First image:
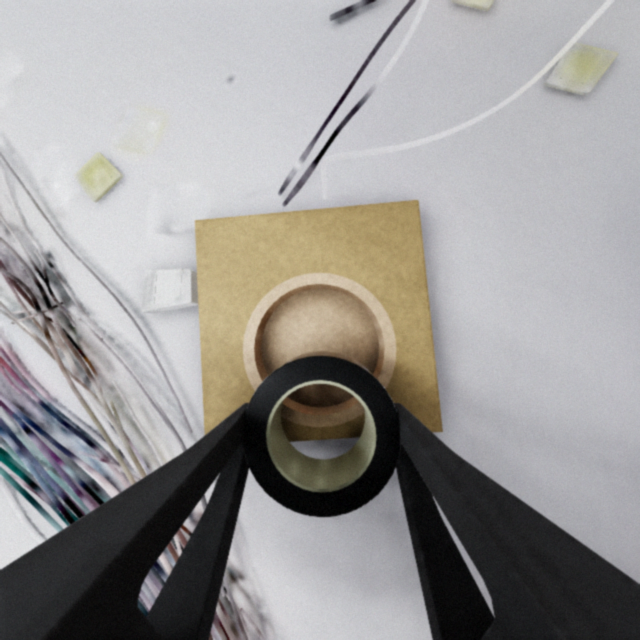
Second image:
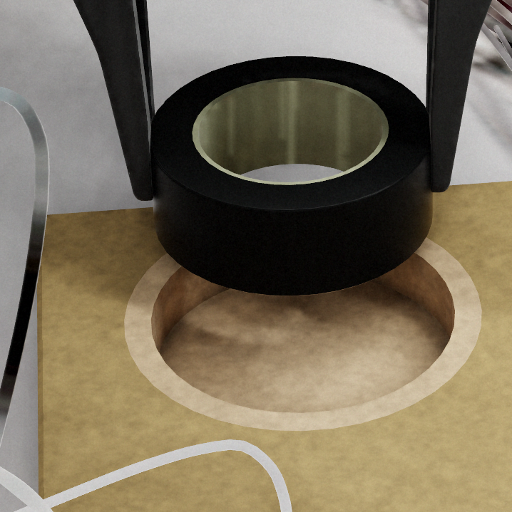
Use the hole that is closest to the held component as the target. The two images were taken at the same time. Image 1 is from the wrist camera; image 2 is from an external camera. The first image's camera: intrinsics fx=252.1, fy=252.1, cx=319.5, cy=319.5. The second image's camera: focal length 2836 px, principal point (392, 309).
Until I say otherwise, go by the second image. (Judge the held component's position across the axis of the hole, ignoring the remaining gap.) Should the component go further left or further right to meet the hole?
right
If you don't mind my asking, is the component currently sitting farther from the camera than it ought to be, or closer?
farther
